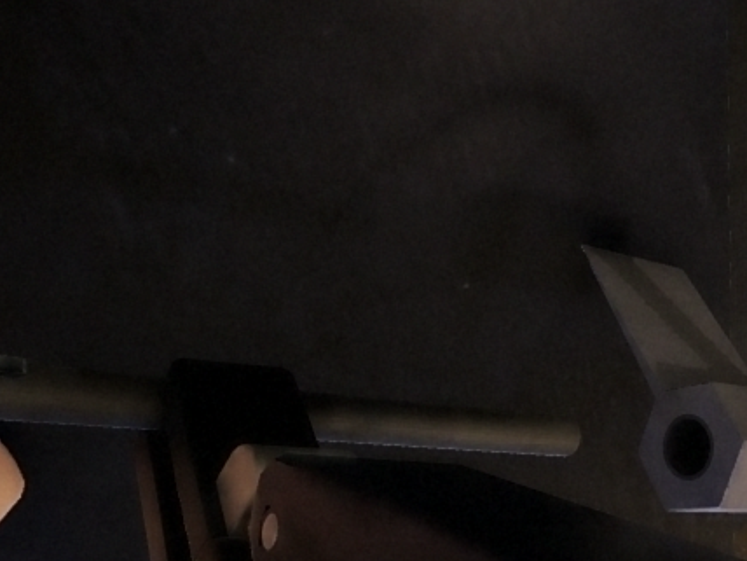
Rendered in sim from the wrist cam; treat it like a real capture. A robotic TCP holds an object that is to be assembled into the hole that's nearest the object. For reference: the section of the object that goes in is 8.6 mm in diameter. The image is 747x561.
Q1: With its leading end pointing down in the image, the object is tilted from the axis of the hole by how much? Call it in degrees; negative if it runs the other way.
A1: 0
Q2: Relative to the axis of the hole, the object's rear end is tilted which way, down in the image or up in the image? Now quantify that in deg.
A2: 0°
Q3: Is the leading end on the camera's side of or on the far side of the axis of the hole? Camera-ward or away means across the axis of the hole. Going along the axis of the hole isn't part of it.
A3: far side
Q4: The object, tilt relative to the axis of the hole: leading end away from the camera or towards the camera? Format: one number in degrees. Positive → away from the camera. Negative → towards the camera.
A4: 0
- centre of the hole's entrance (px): (687, 446)
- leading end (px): (568, 436)
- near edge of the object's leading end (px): (582, 437)
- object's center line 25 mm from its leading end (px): (477, 429)
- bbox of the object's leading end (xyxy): [555, 416, 582, 456]
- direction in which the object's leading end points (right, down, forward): [0.79, 0.16, 0.60]
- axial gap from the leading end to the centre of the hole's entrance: 31.2 mm
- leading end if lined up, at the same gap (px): (590, 438)
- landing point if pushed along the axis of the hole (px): (665, 444)
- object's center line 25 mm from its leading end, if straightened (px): (477, 429)
